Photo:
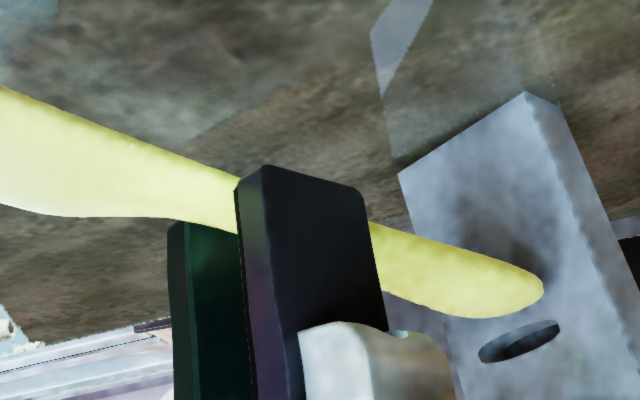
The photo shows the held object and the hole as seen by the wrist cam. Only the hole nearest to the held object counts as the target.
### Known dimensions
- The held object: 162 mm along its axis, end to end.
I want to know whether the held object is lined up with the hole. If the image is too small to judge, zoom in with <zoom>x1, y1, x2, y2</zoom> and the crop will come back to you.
<zoom>310, 70, 640, 400</zoom>
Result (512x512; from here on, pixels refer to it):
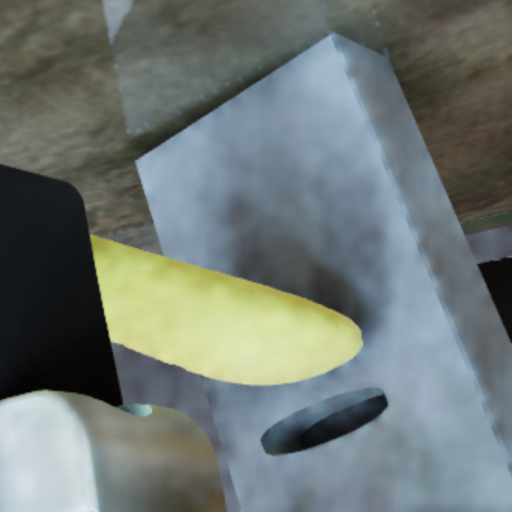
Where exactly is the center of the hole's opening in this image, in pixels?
(321, 422)
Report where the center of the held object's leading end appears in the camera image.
(329, 364)
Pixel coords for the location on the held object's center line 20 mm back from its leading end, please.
(252, 340)
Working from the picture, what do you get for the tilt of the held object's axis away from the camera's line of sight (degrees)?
33
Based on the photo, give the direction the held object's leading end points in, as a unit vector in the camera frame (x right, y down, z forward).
[0.72, 0.26, 0.64]
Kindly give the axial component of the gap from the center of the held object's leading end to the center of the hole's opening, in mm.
2
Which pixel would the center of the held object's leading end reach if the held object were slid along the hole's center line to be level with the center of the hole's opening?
(336, 364)
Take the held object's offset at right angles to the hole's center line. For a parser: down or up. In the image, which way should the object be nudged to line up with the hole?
down
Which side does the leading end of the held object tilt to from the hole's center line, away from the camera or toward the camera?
Toward
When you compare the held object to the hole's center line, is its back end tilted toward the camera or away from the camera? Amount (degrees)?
2° away
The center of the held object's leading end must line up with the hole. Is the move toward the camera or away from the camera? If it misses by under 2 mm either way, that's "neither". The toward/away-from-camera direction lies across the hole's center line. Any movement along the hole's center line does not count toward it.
Away
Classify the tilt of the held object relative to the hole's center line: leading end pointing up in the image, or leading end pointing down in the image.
Down
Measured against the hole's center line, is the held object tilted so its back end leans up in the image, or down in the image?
Up
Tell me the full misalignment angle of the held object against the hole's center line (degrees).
7
